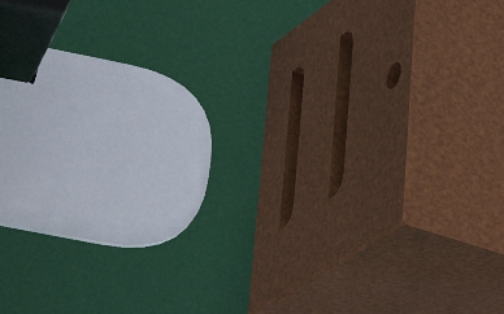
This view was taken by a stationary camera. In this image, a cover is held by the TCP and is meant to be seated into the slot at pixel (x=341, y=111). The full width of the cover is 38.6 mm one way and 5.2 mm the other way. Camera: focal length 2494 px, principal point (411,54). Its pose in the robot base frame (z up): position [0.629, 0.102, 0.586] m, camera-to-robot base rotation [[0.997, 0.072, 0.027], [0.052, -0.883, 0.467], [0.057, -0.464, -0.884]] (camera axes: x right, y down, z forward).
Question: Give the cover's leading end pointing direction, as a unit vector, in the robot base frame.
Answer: [0.97, -0.02, -0.24]
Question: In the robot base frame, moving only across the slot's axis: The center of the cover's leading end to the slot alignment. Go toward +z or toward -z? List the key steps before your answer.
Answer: Move toward the bottom of the picture ≈ -19.8 mm, along [-0.23, -0.88, -0.42]
Move further from the camera ≈ 13.4 mm, along [-0.43, 0.48, -0.77]
z: -19.8 × -0.42 + 13.4 × -0.77 = -2.0 mm
So: -z
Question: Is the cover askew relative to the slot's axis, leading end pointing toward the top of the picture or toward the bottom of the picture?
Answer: Up
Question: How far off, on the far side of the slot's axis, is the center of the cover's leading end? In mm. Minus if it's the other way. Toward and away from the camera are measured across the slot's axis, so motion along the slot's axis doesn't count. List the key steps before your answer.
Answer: Leading end at (209,169), slot at (341,111)
Gap along the axis ≈ 30.9 mm
Pushed straight in, it lands at (339,209)
Its miss has a component of 27.8 px nearer to the camera
Scale that way ≈ 2.08 px/mm
Offset = 27.8 / 2.08 = 13.4 mm
So: -13.4
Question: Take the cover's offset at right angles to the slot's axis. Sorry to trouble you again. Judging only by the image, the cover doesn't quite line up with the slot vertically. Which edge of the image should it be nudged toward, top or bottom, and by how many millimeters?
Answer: Top, 19.8 mm
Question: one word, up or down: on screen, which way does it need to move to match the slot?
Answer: up
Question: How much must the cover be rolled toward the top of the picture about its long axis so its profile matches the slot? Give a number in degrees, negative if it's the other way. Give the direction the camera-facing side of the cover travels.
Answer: 3
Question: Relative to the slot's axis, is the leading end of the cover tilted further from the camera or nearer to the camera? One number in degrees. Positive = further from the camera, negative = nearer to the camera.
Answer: -14
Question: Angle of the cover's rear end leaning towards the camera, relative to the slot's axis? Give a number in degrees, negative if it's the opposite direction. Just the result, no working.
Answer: -14
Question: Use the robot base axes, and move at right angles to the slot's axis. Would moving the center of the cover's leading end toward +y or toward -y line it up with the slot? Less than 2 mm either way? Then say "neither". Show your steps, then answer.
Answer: Move toward the bottom of the picture ≈ -19.8 mm, along [-0.23, -0.88, -0.42]
Move further from the camera ≈ 13.4 mm, along [-0.43, 0.48, -0.77]
y: -19.8 × -0.88 + 13.4 × 0.48 = 23.9 mm
So: +y
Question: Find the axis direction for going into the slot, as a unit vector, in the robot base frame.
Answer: [0.87, 0.00, -0.48]
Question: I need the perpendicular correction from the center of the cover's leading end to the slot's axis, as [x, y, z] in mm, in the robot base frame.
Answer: [-1.1, 23.8, -2.0]
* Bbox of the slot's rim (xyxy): [328, 32, 352, 199]
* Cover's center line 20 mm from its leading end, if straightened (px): (121,142)
